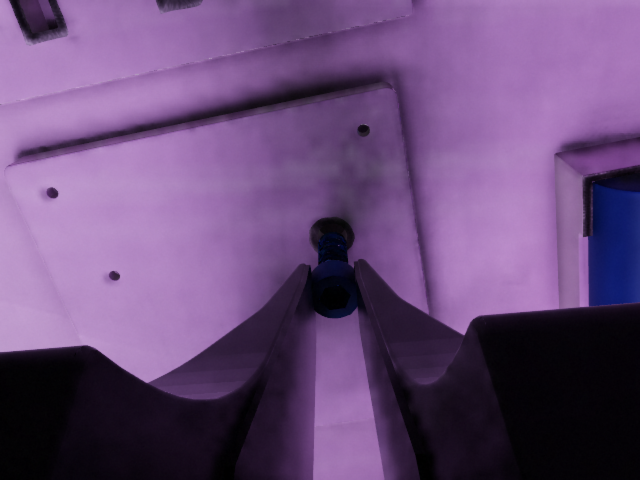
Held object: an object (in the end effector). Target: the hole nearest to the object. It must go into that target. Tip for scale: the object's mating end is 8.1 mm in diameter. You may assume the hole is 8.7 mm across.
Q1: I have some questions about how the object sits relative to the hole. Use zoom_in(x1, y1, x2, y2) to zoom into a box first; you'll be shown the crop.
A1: zoom_in(280, 200, 380, 300)
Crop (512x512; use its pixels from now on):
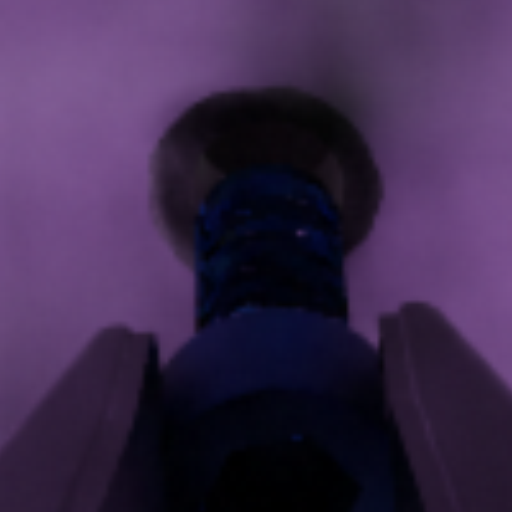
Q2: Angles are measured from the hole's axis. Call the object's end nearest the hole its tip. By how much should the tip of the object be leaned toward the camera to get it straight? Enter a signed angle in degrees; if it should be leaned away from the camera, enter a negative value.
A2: -2°
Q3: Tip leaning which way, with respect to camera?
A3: Toward the camera.
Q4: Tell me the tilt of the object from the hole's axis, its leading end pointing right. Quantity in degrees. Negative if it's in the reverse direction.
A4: -1
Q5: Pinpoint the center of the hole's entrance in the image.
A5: x=267, y=190
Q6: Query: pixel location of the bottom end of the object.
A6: x=267, y=223
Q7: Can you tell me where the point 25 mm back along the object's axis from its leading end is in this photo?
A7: x=279, y=464
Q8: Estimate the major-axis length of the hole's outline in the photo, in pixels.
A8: 154 px
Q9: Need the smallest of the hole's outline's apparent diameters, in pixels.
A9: 137 px
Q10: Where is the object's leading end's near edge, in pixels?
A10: x=266, y=158
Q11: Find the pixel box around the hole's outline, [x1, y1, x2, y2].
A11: [191, 120, 343, 258]
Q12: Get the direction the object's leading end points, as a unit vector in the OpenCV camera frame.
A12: [0.00, -0.46, 0.89]
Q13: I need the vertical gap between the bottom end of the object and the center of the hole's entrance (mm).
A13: 3.8 mm
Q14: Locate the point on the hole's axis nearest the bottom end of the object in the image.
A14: x=268, y=218
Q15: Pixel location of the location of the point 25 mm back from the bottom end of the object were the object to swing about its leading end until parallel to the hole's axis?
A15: x=273, y=446
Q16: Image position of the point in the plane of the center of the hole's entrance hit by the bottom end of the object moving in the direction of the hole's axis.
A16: x=267, y=195
